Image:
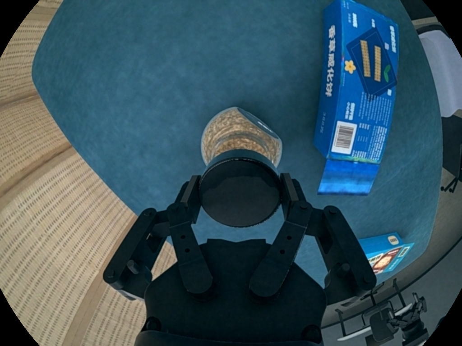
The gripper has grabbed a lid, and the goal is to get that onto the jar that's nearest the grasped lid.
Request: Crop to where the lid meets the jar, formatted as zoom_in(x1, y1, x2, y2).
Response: zoom_in(200, 110, 330, 240)
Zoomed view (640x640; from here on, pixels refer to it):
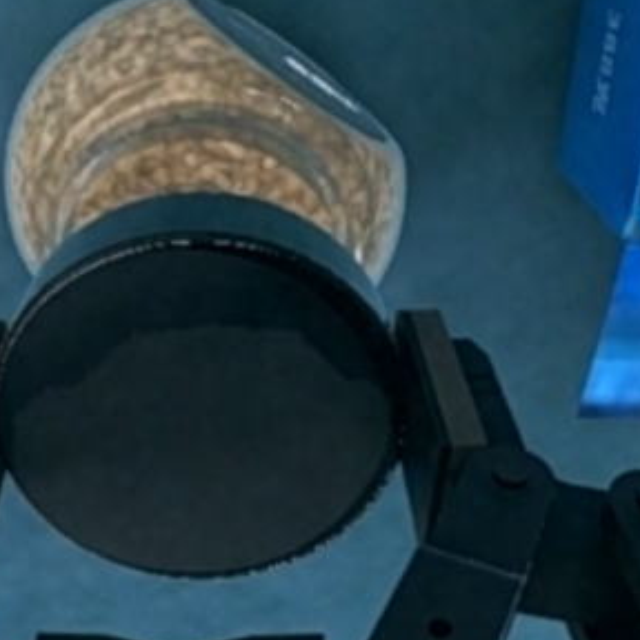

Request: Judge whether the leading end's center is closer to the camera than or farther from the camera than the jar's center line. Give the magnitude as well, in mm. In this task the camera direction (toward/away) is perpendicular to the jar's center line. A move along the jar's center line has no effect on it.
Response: Farther, 7.1 mm

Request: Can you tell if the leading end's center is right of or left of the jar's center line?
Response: Right

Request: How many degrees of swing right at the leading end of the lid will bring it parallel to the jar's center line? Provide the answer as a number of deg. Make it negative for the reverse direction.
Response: 0

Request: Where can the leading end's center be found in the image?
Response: [202, 370]

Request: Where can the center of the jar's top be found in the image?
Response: [199, 277]

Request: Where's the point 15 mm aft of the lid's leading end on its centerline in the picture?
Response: [199, 419]

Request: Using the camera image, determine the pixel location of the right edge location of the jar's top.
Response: [358, 286]

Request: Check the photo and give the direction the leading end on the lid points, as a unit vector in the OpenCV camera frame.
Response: [0.08, -0.45, 0.89]

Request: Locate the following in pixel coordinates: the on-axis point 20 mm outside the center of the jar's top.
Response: [195, 327]

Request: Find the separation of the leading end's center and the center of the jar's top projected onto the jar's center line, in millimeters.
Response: 22.4 mm

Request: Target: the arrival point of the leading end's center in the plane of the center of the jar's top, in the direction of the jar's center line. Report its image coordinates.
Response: [205, 310]

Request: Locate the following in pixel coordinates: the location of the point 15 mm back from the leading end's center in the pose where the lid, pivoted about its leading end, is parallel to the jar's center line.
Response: [199, 420]
